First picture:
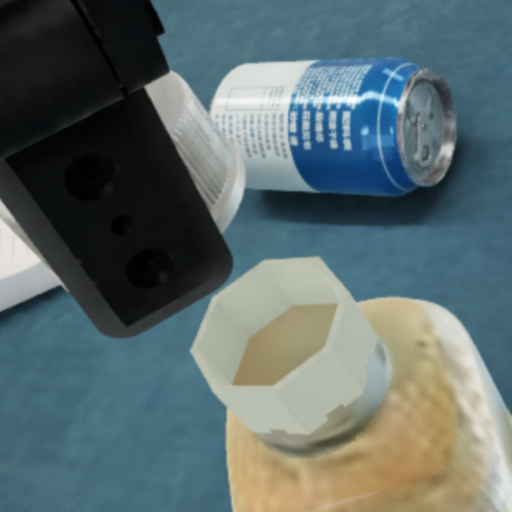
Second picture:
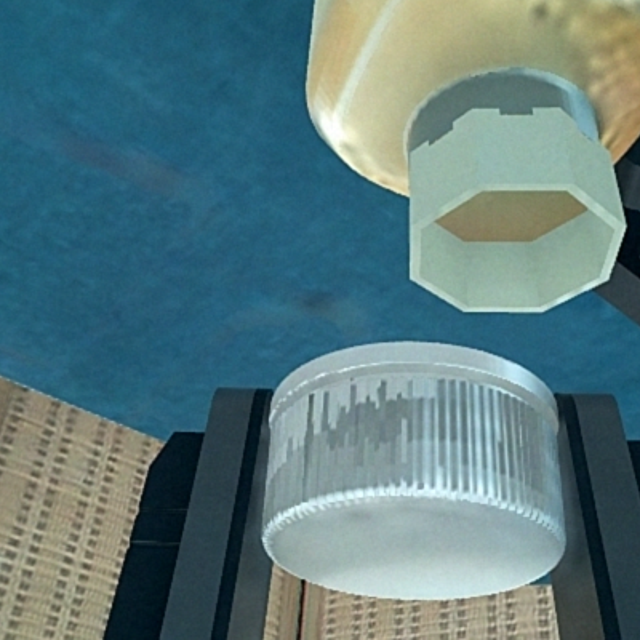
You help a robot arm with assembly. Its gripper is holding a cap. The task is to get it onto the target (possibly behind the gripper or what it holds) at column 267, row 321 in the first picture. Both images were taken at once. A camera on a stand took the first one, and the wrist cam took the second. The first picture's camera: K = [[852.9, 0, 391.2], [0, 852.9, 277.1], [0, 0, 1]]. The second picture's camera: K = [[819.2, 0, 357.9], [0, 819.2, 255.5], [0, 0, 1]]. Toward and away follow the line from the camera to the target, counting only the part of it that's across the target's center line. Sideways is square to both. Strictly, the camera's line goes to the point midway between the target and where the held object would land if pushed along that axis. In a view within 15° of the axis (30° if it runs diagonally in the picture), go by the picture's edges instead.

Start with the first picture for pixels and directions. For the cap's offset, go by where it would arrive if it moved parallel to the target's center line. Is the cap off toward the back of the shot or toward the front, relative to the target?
Toward the back
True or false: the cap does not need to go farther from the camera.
True
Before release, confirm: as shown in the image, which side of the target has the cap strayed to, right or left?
Left
